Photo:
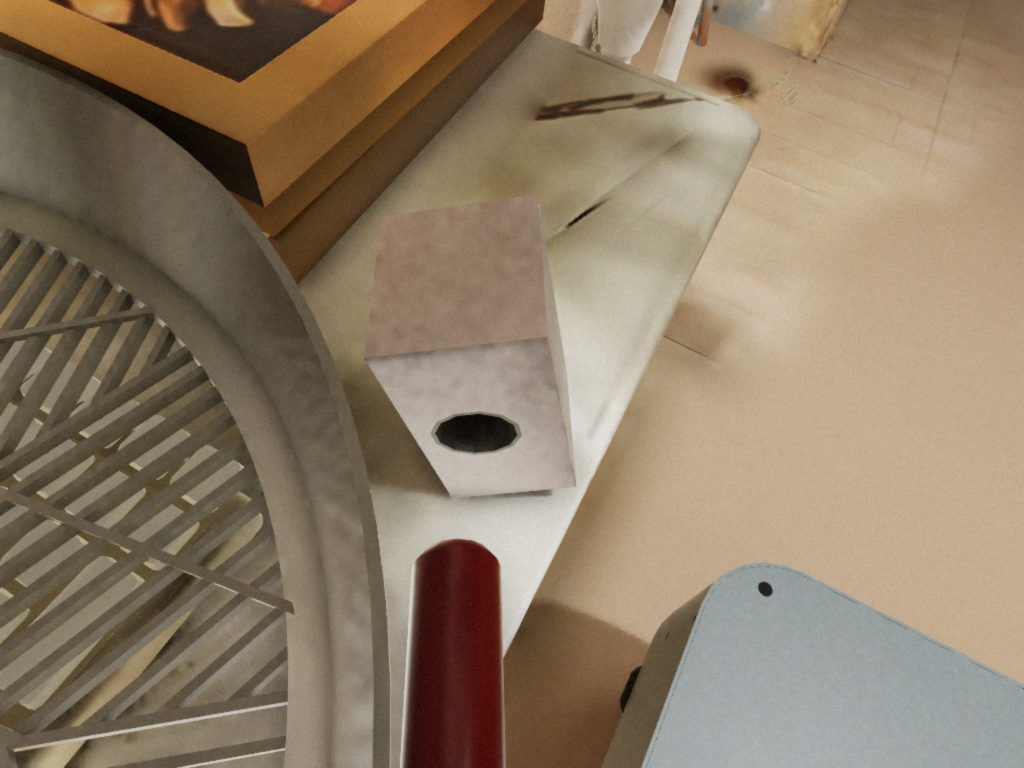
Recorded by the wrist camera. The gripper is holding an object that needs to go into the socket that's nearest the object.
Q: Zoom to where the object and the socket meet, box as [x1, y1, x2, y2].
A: [250, 278, 740, 768]
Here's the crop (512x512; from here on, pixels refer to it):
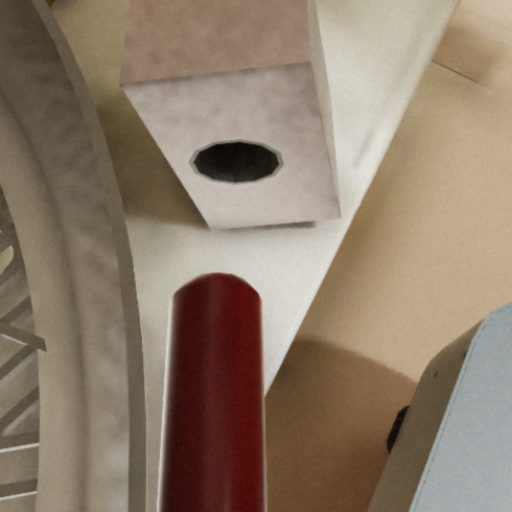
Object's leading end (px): [216, 283]
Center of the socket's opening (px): [236, 163]
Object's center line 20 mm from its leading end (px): [214, 374]
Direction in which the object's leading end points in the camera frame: [-0.03, -0.81, 0.58]
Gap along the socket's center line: 30.5 mm
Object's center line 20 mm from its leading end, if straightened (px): [214, 376]
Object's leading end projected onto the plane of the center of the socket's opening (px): [218, 166]
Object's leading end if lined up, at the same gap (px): [235, 281]
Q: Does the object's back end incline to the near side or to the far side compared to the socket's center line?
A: Near side
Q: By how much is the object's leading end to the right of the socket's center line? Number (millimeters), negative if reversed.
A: -4.5
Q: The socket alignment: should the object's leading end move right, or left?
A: Right
